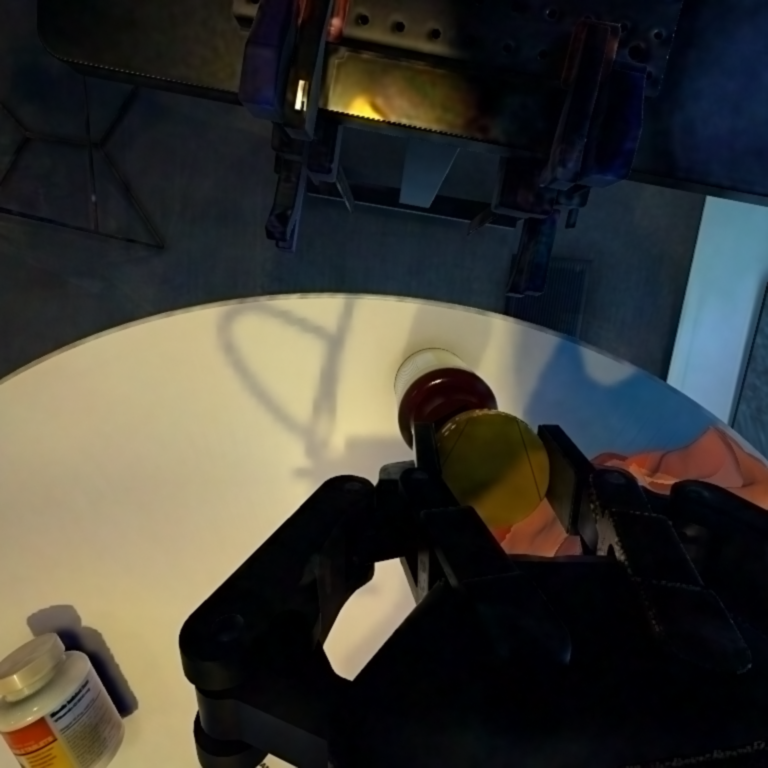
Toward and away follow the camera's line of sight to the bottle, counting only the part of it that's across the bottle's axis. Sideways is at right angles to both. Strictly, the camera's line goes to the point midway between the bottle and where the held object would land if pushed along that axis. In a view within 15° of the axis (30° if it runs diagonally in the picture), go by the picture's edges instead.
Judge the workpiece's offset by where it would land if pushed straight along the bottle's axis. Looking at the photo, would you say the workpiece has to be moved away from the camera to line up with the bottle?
No
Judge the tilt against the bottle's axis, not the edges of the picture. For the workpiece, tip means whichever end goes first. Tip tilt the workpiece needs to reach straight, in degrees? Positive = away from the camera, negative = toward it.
-9°
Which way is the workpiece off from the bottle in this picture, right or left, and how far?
Right, 3.8 mm
